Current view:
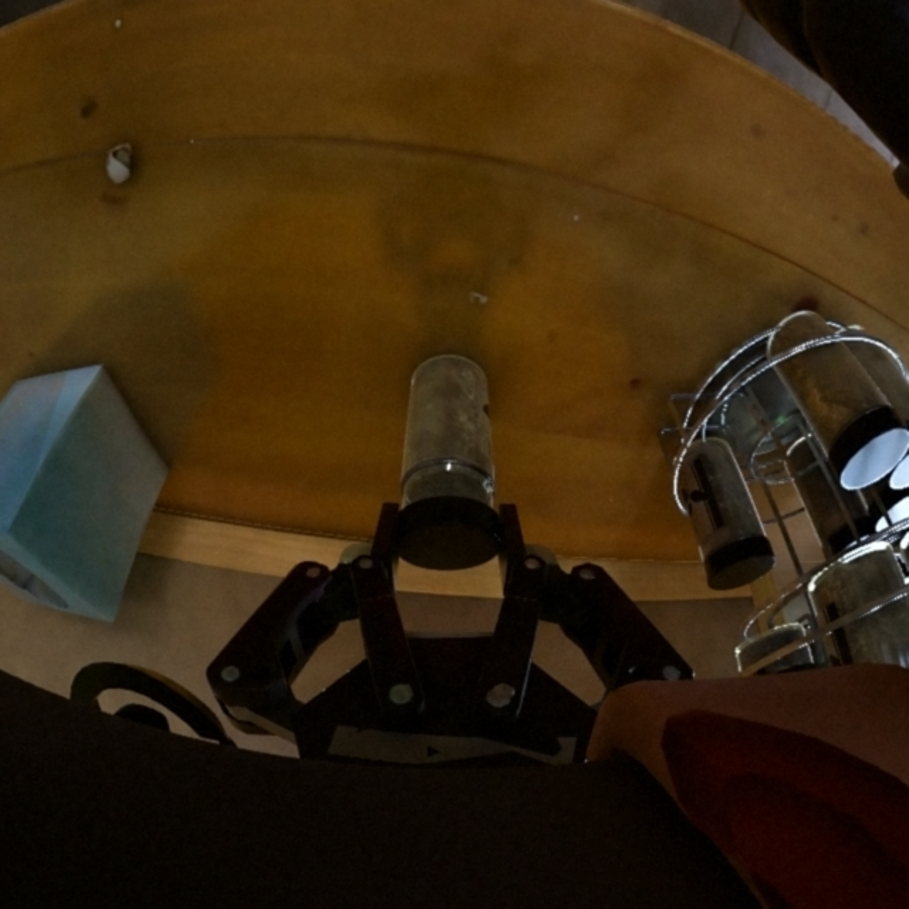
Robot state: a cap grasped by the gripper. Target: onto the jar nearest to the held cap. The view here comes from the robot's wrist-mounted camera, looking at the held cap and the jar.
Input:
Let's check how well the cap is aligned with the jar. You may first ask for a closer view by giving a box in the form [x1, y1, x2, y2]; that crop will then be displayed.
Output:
[360, 440, 550, 630]
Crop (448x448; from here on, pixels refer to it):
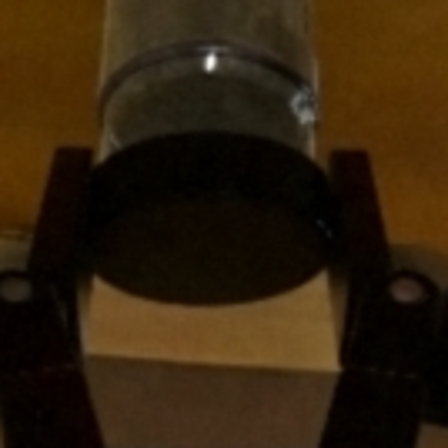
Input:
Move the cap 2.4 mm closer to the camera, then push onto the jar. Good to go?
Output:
No. That move goes the wrong way. Swing the cap's rear end 4 degrees closer to the camera, pivoting on its leading end. Shift the cap 2.4 mm farther from the camera. Then guide it straight on.
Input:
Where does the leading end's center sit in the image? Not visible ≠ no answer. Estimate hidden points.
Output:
x=207, y=196
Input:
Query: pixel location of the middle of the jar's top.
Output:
x=207, y=168
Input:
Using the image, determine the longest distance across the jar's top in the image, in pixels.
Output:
215 px
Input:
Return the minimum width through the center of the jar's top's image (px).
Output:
121 px
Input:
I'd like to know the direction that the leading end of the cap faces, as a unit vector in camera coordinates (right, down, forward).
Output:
[-0.02, -0.79, 0.61]
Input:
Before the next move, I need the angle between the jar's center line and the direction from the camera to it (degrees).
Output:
56 degrees
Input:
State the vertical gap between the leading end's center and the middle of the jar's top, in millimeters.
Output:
7.7 mm
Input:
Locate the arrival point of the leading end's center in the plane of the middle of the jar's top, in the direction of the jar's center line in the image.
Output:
x=207, y=161
